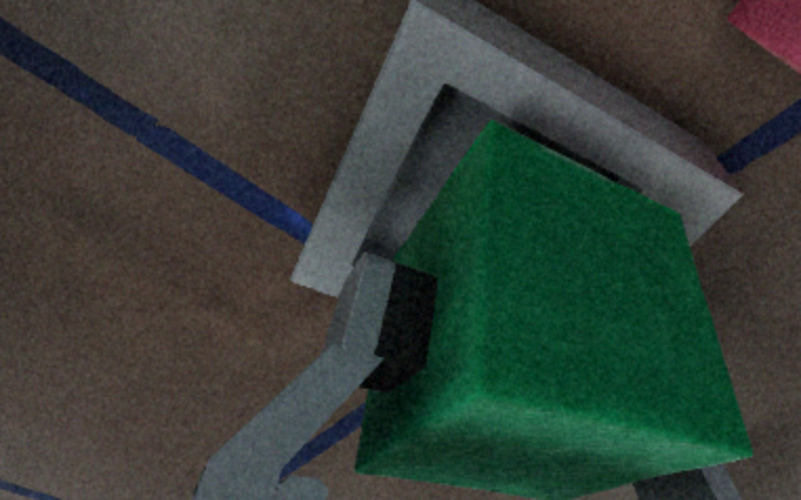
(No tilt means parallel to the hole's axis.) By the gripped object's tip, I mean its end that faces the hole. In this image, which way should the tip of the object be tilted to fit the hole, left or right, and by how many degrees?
Left, 4 degrees
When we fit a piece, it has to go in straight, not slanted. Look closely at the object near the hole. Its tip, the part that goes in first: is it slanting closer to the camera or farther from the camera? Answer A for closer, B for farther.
A
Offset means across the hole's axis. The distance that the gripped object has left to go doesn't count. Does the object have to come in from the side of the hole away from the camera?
No
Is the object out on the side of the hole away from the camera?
No
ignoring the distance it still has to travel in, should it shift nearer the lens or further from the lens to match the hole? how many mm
further from the lens, 2.6 mm
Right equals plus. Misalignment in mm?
8.5 mm
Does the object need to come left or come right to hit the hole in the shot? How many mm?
Left, 8.5 mm
